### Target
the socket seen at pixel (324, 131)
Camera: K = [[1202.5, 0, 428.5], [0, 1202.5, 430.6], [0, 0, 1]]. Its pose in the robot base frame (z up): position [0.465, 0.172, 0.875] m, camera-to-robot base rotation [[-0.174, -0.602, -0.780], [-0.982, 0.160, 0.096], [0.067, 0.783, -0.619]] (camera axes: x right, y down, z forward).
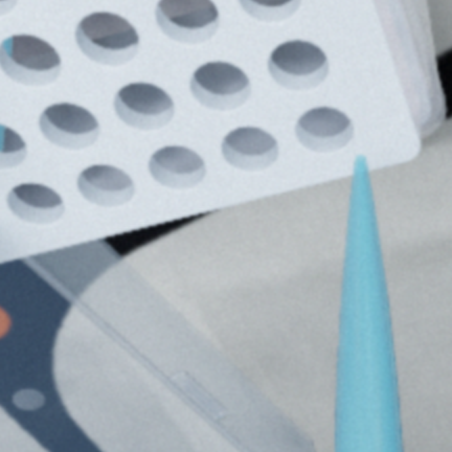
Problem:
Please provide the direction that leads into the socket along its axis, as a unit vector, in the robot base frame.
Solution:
[0.00, 0.00, -1.00]
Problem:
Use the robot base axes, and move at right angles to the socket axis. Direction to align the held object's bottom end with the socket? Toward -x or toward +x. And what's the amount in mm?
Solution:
1 mm -x
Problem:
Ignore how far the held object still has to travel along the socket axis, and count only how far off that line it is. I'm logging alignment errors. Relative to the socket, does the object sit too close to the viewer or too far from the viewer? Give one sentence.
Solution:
It sits too close to the viewer.
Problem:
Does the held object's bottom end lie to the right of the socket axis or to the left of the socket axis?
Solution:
Right
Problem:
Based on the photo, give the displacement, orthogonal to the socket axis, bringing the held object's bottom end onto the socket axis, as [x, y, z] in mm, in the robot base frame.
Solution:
[-1.1, 4.9, 0.0]
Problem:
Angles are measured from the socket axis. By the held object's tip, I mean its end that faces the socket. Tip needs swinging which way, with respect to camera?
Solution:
Toward the camera.
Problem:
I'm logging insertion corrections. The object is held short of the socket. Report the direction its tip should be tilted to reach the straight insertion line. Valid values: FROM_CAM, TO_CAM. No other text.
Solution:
TO_CAM
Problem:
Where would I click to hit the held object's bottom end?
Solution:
(360, 159)
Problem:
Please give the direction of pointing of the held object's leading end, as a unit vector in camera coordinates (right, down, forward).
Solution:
[-0.05, -0.77, 0.64]
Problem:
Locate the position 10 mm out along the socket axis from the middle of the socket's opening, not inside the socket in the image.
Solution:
(325, 180)
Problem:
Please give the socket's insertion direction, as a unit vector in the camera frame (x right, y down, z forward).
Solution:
[-0.07, -0.78, 0.62]
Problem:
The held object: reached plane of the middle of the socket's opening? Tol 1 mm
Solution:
No
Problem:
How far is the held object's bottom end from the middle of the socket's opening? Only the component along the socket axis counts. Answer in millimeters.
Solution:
9 mm
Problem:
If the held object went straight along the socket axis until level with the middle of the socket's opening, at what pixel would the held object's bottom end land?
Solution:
(358, 118)
